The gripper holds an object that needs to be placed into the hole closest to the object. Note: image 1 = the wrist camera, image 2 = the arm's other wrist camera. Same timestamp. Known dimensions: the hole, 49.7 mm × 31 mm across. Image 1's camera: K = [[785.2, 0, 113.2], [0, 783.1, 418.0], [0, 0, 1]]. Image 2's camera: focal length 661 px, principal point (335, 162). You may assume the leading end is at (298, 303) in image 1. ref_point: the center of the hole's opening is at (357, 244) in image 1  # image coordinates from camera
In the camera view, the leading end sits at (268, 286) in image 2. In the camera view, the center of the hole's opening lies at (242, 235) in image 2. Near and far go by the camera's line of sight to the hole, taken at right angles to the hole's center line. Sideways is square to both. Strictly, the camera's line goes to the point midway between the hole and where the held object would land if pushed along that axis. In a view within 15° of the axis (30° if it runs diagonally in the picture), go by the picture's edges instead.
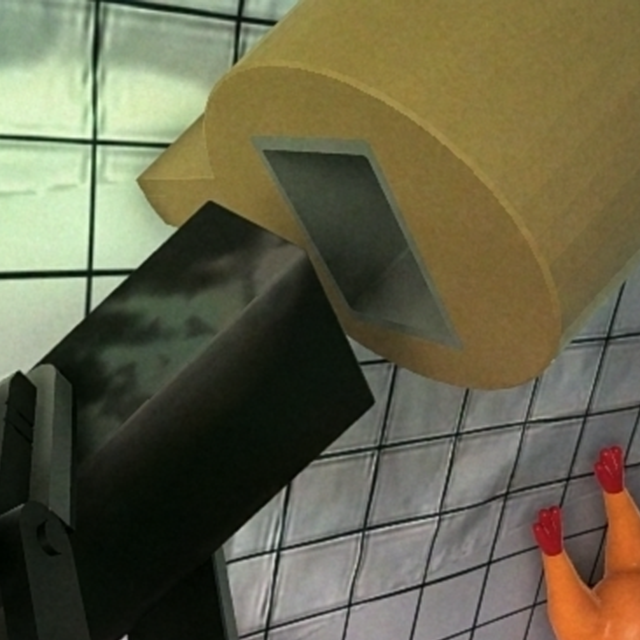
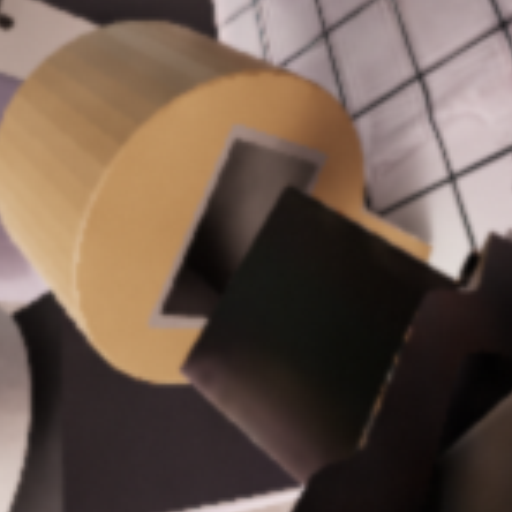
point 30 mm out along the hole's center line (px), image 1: (263, 342)
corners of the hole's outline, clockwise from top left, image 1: (260, 148), (366, 155), (453, 339), (351, 309)
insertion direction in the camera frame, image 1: [0.69, -0.72, 0.10]
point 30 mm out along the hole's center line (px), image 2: (313, 288)
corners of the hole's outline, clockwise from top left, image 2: (235, 136), (318, 164), (248, 320), (158, 315)
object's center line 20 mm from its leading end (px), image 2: (328, 328)
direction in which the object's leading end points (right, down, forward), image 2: [-0.72, -0.36, 0.59]
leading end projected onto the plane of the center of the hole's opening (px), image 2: (221, 248)
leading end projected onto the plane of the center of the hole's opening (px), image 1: (366, 231)
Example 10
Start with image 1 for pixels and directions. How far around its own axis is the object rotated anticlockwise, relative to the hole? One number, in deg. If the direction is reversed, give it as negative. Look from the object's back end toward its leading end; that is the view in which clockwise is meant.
-10
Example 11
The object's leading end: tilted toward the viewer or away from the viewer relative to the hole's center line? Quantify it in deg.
toward, 5°
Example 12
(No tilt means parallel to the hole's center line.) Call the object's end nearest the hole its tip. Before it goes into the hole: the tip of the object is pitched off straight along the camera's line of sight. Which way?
Toward the lens
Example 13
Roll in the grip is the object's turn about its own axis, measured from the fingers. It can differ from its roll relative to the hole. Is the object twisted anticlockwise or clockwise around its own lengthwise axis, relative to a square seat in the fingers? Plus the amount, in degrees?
clockwise, 10°
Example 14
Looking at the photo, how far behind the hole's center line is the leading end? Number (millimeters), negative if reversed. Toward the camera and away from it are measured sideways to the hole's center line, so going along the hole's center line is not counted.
-6.8
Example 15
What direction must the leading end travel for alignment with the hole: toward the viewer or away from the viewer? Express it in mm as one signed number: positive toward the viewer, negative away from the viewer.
-6.8
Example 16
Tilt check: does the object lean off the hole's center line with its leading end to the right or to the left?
right
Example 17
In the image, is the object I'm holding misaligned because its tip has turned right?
Yes
